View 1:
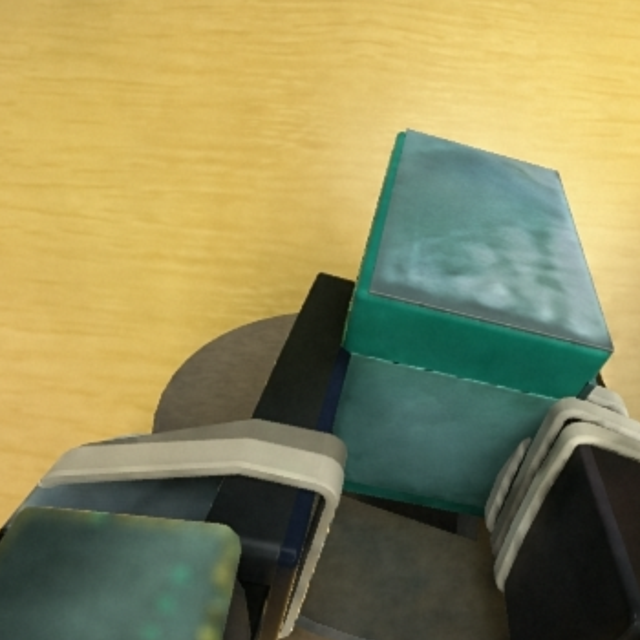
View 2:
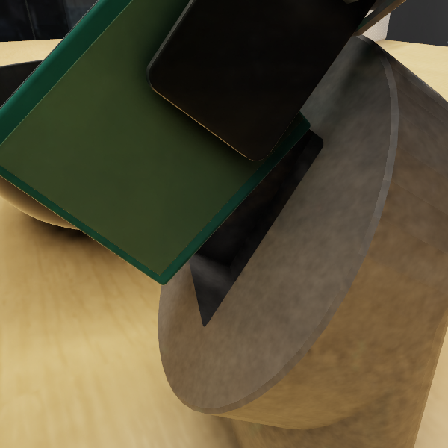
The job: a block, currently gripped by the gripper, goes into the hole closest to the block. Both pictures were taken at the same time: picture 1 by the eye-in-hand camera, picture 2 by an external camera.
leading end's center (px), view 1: (413, 396)
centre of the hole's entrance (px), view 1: (403, 418)
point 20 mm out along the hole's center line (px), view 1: (435, 324)
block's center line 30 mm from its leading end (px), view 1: (467, 260)
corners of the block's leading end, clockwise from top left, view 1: (357, 304), (483, 334), (490, 523), (311, 489)
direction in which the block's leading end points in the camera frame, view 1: [-0.25, 0.72, 0.65]
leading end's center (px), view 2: (219, 187)
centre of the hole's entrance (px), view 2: (241, 207)
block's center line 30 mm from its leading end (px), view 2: (99, 77)
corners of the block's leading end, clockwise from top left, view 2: (261, 109), (315, 125), (164, 289), (146, 235)
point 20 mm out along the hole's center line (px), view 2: (154, 167)
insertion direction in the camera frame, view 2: [0.82, 0.36, 0.44]
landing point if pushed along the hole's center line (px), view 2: (245, 199)
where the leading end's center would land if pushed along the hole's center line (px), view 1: (404, 425)
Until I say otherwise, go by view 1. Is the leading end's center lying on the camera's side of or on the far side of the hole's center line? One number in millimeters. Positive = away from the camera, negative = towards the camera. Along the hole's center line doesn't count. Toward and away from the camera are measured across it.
-1.8
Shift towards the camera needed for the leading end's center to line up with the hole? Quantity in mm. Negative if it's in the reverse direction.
-1.8
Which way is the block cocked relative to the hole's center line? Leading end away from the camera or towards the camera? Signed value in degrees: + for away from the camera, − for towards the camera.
16
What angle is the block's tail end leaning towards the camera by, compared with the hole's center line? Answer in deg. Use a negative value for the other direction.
16
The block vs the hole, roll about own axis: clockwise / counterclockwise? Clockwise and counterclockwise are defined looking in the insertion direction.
counterclockwise
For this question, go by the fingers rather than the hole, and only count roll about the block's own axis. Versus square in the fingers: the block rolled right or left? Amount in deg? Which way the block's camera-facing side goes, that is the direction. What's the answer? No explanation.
right, 1°
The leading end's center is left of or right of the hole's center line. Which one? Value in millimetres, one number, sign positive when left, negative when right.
-0.4
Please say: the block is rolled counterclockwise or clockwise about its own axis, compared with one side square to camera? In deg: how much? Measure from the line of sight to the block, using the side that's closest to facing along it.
counterclockwise, 12°
